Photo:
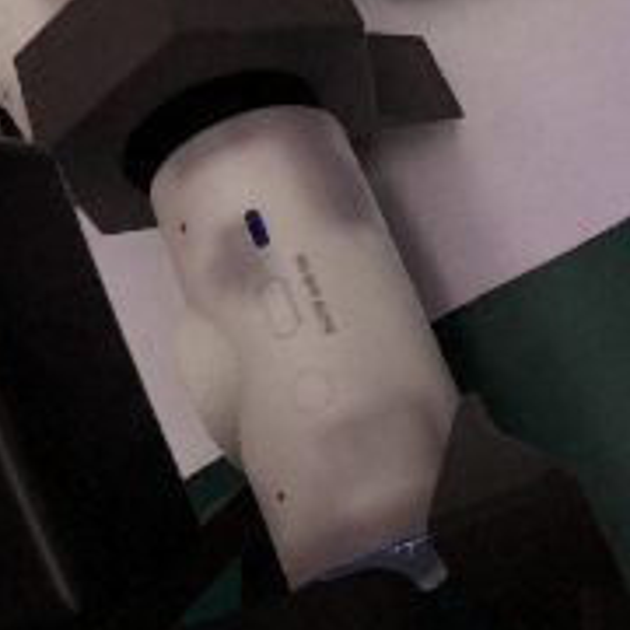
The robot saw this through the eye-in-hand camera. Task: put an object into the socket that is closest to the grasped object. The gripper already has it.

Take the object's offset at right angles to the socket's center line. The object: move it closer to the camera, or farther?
Closer
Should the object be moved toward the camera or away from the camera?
toward the camera
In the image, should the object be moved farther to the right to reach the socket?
No
